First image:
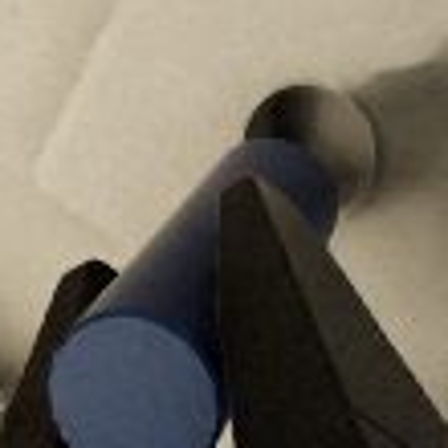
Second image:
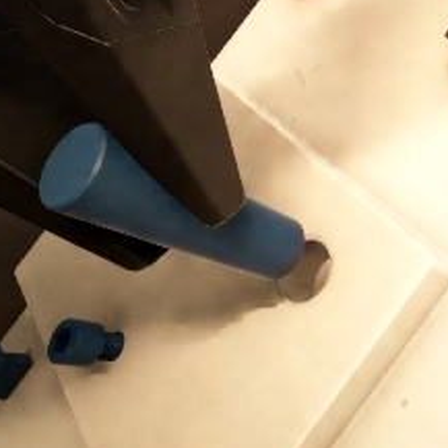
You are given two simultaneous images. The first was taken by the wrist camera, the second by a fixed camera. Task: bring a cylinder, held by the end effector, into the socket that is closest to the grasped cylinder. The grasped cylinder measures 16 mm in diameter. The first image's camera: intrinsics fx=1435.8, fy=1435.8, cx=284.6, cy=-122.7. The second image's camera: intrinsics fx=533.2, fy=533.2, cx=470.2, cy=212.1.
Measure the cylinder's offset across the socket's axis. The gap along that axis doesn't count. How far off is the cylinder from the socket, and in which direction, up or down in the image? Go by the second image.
3.0 mm up
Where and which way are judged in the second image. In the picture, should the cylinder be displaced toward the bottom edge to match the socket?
Yes
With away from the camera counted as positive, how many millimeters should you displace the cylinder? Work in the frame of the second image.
1.3 mm
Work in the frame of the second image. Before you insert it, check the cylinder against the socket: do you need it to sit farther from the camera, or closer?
Farther
